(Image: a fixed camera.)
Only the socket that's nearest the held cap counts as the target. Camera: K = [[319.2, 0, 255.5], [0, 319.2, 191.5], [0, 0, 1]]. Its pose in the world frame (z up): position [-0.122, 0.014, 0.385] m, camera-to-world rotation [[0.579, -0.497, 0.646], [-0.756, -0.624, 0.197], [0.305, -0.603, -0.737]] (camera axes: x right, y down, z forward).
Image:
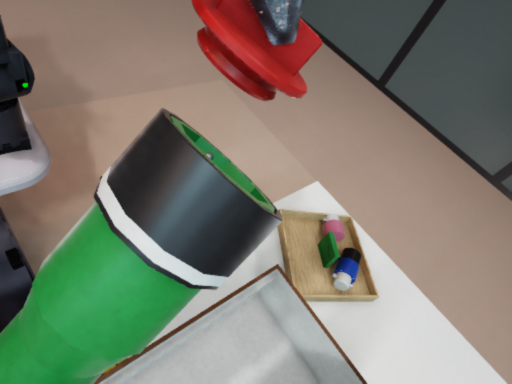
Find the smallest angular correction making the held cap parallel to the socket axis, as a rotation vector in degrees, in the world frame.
[-4, 21, 6]
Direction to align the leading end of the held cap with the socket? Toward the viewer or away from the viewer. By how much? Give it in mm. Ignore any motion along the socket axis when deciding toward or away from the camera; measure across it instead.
Hard to tell from this view: somewhere between 25.0 mm toward and 13.0 mm toward. I'd look again from closer, or from another side.
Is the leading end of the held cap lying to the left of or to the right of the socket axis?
left
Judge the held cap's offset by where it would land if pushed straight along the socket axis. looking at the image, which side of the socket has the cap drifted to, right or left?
left
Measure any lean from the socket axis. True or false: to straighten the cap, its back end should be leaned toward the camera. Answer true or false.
false
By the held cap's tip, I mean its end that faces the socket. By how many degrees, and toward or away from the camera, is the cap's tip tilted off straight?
22 degrees, away from the camera.
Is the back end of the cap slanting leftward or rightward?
It slants leftward.
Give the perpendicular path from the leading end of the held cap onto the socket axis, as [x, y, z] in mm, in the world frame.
[-9.0, -29.1, 5.4]
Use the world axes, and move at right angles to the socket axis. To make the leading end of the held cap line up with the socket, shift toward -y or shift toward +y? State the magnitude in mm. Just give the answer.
29.1 mm -y
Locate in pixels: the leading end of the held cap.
[236, 68]
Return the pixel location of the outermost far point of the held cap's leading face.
[245, 61]
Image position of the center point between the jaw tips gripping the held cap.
[279, 37]
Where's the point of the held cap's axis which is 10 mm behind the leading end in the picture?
[250, 48]
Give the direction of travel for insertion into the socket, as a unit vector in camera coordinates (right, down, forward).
[-0.68, 0.73, 0.09]
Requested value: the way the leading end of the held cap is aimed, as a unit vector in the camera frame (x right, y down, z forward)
[-0.64, 0.61, 0.47]
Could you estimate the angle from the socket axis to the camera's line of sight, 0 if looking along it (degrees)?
85
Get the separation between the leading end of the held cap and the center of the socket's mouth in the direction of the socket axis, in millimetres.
31.5
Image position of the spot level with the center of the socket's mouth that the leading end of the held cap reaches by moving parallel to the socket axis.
[187, 123]
